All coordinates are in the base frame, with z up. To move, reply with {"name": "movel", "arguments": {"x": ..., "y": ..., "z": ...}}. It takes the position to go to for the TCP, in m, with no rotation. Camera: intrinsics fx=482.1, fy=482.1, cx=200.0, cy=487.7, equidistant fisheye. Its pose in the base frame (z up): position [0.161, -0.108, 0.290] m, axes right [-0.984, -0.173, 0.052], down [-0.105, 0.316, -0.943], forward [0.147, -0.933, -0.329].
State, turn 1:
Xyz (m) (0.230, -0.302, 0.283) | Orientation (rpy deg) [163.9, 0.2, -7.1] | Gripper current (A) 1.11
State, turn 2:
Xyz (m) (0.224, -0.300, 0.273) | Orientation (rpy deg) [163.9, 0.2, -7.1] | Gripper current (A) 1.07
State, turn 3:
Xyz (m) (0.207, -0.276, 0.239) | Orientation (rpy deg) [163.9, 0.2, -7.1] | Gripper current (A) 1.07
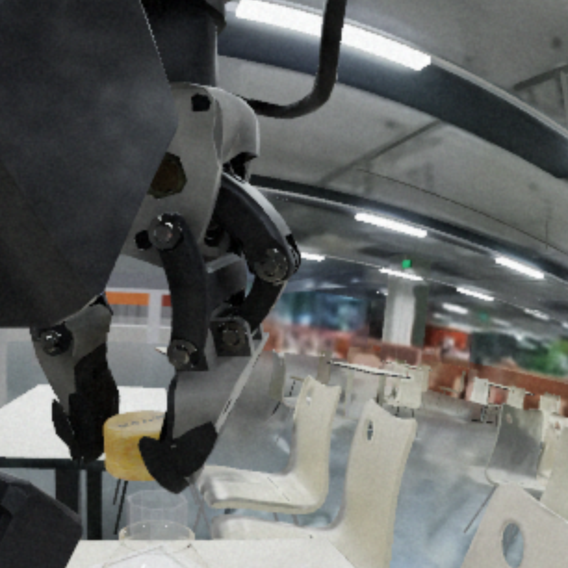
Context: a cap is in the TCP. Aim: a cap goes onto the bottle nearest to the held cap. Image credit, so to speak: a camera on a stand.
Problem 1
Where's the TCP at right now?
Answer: (0.207, -0.276, 0.239)
